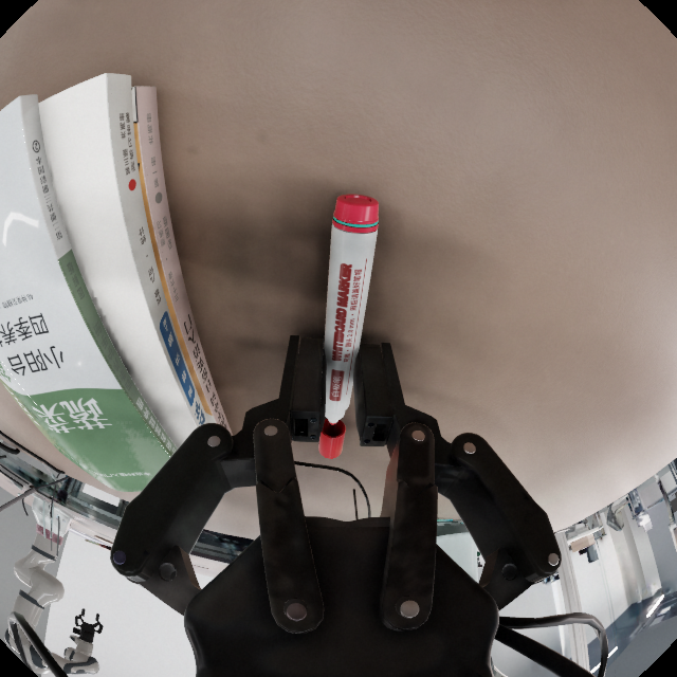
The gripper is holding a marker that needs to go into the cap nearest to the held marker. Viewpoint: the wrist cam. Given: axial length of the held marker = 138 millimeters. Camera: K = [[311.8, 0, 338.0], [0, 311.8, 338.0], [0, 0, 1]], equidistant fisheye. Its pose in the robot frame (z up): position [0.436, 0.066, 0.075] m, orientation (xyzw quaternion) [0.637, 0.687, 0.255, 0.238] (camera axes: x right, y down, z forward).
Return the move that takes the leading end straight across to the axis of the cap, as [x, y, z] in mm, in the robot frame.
[0.0, 0.4, -0.6]
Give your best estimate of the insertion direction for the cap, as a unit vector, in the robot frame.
[1.00, 0.00, 0.00]
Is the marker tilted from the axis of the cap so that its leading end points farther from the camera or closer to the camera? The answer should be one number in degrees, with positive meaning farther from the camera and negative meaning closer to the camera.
1
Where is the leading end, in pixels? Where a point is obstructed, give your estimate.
(332, 424)
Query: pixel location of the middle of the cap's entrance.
(332, 427)
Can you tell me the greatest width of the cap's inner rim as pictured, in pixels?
21
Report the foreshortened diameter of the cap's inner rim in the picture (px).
18
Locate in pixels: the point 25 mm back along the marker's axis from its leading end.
(335, 400)
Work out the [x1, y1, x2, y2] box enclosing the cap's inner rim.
[322, 418, 343, 436]
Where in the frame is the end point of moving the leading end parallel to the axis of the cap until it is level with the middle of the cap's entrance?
(332, 428)
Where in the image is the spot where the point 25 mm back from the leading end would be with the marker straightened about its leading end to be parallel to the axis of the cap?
(335, 400)
